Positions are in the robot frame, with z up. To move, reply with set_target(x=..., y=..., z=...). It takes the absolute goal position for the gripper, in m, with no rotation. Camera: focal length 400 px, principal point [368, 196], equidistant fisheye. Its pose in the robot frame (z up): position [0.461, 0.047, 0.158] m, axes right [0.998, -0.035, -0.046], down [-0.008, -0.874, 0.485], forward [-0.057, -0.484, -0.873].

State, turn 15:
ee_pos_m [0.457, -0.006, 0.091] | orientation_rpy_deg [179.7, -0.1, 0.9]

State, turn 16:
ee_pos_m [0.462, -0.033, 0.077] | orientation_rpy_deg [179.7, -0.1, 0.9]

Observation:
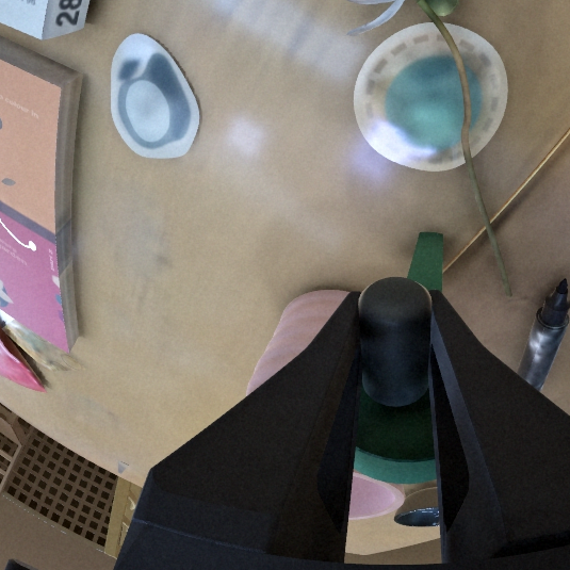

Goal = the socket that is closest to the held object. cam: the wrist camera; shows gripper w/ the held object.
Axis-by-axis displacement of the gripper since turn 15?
[0.005, -0.027, -0.014]
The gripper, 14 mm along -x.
set_target(x=0.448, y=-0.033, z=0.077)
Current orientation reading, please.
[179.7, -0.1, 0.9]
